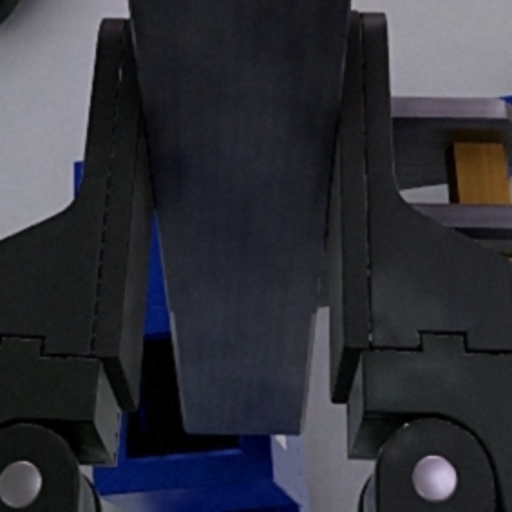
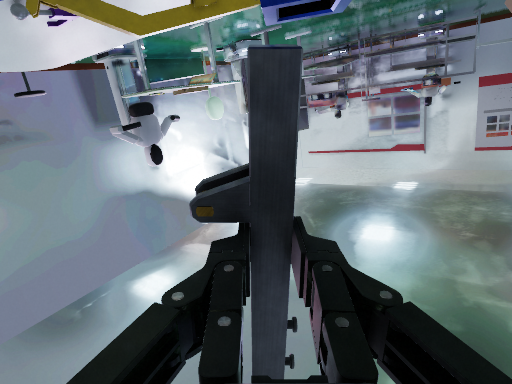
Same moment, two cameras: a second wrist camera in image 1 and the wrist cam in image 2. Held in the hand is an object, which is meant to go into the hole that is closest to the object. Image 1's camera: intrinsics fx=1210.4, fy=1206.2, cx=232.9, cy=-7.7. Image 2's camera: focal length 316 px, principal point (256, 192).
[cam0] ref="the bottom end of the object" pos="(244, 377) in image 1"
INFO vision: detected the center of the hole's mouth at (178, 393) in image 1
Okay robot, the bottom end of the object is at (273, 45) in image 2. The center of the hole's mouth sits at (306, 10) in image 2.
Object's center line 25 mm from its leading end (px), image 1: (244, 318)
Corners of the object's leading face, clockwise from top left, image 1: (189, 320), (302, 322), (304, 437), (183, 435)
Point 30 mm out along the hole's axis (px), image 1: (141, 358)
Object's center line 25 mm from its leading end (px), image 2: (272, 111)
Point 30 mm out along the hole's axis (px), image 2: (314, 94)
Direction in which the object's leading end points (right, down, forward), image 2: [0.00, -0.89, -0.46]
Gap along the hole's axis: 9.9 mm
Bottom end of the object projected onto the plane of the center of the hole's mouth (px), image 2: (270, 16)
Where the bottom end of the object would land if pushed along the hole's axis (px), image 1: (253, 388)
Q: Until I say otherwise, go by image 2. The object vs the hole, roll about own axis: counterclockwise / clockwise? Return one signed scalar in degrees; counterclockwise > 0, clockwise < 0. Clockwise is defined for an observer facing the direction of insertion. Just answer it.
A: -4.1
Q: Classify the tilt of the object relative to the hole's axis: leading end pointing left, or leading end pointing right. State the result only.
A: Right
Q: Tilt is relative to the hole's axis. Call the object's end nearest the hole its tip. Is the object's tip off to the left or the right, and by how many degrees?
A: The right, 9.2°
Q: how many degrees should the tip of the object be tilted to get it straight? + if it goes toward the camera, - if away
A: -8.7°
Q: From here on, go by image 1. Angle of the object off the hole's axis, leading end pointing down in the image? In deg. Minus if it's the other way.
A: 9.5
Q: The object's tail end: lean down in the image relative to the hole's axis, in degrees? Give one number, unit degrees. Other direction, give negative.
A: -9.5
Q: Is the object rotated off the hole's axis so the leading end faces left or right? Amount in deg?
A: 8.2° left
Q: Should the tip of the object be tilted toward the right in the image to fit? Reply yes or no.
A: yes
